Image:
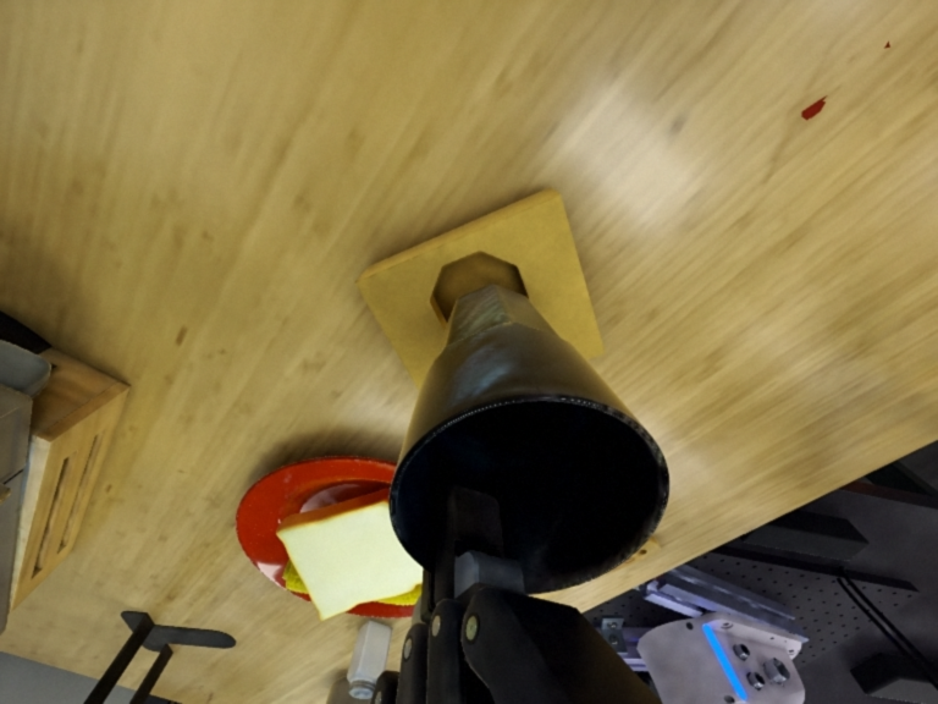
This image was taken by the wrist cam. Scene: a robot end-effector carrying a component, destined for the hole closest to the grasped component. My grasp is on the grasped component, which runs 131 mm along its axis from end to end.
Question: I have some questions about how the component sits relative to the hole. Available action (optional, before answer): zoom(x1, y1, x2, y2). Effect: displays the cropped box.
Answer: zoom(140, 100, 610, 570)
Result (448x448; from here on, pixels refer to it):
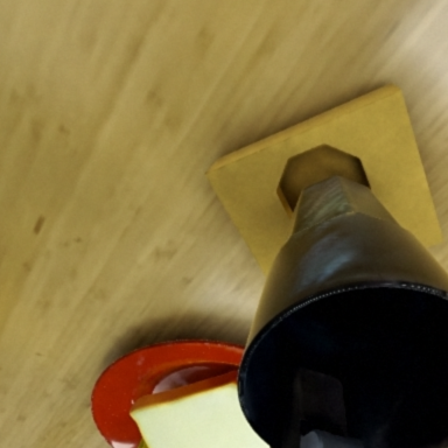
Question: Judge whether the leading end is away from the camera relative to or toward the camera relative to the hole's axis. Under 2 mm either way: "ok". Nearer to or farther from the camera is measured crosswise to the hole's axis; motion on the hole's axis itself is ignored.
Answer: away
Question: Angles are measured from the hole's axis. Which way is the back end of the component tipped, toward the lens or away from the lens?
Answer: Toward the lens
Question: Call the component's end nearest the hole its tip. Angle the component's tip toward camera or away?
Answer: toward
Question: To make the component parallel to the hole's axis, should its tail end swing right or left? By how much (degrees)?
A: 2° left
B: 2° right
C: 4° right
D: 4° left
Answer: D
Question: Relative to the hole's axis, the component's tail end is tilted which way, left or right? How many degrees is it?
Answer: right, 4°
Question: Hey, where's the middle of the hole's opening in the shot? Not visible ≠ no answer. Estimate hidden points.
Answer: (323, 191)
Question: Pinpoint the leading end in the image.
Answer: (335, 217)
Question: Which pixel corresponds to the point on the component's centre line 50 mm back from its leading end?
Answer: (343, 256)
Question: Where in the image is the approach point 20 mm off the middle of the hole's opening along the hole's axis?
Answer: (323, 205)
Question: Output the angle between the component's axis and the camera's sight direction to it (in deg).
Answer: 23°
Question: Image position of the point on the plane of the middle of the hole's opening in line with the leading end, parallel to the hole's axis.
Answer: (334, 212)
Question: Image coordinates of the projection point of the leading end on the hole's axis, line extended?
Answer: (323, 196)
